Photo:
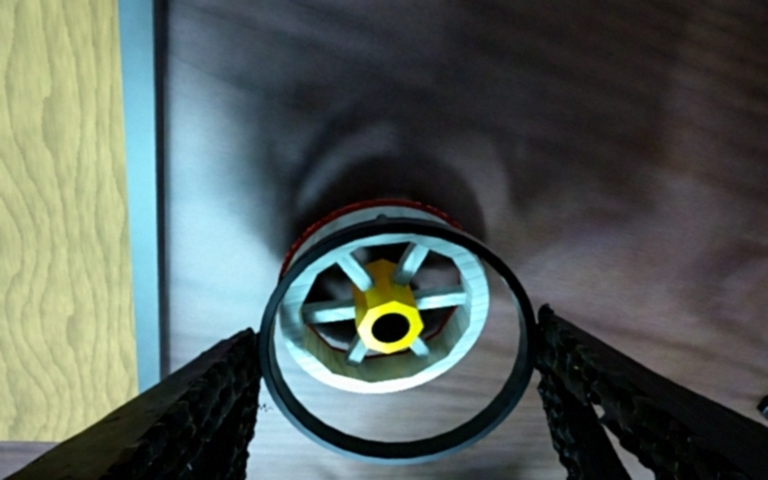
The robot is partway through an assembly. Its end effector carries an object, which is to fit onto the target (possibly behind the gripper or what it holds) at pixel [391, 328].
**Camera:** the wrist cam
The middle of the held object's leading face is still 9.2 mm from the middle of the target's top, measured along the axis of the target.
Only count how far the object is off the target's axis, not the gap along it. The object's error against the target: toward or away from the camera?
Toward
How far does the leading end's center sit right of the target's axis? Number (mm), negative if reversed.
0.7
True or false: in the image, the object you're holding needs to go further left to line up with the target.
True
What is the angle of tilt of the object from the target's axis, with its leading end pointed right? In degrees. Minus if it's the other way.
5
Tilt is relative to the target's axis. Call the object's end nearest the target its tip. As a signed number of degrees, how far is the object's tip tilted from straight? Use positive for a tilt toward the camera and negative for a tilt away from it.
-11°
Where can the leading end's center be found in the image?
(397, 344)
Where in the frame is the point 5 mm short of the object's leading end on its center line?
(398, 355)
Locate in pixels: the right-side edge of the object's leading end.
(528, 317)
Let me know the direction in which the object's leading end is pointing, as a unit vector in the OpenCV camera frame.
[-0.02, -0.30, 0.95]
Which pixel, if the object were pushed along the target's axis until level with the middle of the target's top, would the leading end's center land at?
(391, 322)
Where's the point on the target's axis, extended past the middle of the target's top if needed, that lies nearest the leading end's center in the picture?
(396, 350)
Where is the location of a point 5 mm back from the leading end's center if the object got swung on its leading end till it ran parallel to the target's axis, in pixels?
(400, 358)
